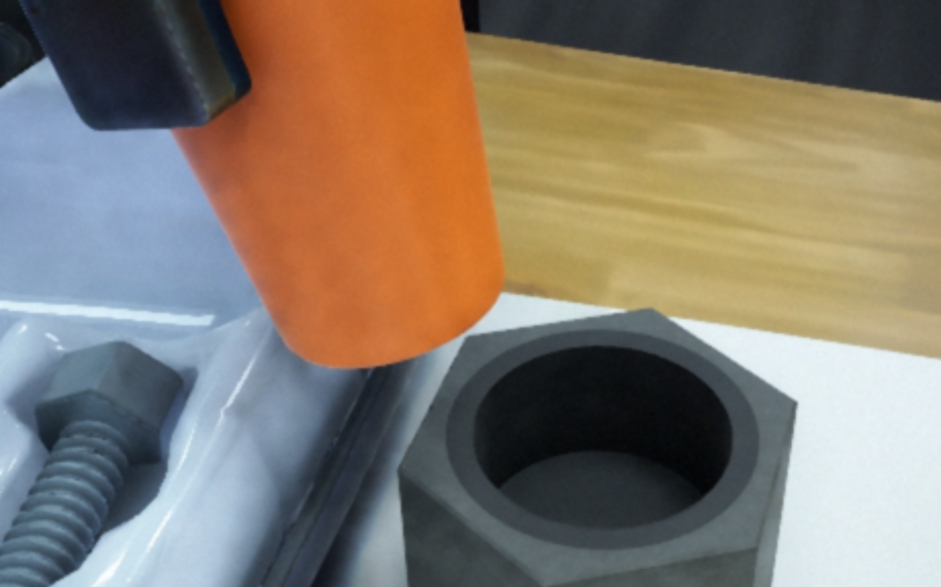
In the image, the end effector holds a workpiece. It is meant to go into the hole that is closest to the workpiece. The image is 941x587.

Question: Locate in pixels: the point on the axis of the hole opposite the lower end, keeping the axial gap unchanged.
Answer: (606, 300)

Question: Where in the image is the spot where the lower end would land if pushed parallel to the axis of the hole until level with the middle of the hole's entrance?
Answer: (406, 437)

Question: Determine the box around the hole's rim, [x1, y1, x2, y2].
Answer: [472, 346, 733, 528]

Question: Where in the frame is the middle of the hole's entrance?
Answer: (602, 432)

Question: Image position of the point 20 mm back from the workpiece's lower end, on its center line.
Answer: (348, 168)

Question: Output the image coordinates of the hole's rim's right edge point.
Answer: (733, 428)

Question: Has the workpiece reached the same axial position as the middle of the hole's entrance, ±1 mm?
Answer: no

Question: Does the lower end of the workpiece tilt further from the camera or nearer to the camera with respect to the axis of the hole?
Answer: nearer

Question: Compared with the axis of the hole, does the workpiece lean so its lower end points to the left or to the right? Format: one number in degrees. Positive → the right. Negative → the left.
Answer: 13

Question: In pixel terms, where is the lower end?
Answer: (395, 305)

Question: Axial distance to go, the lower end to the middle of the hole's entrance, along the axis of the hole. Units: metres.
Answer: 0.024 m

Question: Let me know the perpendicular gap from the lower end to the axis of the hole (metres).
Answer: 0.027
